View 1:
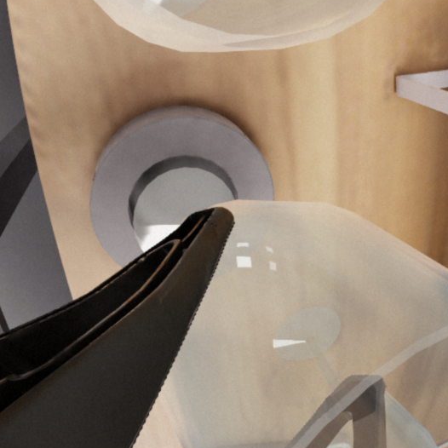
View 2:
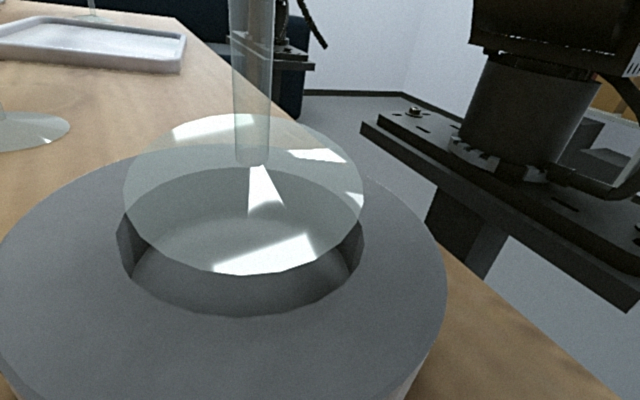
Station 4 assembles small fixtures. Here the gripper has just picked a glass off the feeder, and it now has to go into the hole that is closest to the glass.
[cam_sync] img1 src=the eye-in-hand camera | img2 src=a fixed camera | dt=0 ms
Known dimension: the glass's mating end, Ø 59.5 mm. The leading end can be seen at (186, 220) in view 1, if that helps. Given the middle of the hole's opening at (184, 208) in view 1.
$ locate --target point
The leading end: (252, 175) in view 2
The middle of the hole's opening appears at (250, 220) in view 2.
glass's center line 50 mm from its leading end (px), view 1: (208, 245)
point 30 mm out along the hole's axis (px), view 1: (190, 232)
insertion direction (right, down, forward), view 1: [-0.13, -0.25, 0.96]
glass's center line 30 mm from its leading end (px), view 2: (251, 61)
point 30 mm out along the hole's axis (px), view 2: (255, 117)
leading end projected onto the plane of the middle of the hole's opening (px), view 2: (250, 218)
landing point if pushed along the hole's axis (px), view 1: (183, 209)
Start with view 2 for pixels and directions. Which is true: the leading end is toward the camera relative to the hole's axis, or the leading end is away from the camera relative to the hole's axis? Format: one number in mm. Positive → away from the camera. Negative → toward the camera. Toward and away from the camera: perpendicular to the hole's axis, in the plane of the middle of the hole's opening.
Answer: 0.9
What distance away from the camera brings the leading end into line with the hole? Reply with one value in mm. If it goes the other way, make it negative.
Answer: -0.9
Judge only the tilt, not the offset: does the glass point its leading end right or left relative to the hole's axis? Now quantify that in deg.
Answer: right, 2°
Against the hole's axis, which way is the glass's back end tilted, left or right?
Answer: left
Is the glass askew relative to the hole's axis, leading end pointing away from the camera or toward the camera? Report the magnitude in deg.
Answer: away, 13°
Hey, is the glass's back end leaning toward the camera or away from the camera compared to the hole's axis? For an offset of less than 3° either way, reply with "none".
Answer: toward
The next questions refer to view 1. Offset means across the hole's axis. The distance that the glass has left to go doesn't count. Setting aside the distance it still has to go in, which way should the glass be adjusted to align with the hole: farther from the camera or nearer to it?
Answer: Nearer
